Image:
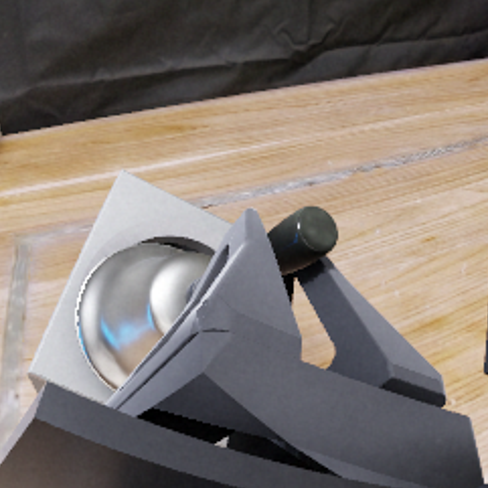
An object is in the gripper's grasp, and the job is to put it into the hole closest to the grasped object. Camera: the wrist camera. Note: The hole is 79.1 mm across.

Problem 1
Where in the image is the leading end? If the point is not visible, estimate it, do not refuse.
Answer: [158, 323]
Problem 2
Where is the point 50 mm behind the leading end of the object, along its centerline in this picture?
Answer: [201, 299]
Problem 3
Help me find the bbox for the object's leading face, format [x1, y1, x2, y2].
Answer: [74, 244, 234, 407]
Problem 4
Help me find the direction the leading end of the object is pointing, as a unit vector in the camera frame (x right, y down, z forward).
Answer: [-0.45, 0.50, 0.74]
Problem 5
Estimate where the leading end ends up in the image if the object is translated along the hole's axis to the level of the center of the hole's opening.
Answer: [154, 325]
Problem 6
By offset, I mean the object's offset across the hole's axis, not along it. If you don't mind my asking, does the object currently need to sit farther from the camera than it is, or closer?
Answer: farther
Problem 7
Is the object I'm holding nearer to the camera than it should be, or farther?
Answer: It's nearer than it should be.
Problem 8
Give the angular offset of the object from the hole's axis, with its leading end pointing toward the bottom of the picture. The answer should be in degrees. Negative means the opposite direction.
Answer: 2
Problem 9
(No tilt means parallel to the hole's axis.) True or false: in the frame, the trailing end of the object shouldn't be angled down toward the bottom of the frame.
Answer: False
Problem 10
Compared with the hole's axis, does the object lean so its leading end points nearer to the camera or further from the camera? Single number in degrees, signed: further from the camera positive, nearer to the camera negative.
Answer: -4
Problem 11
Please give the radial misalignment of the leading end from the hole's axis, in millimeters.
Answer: 13 mm
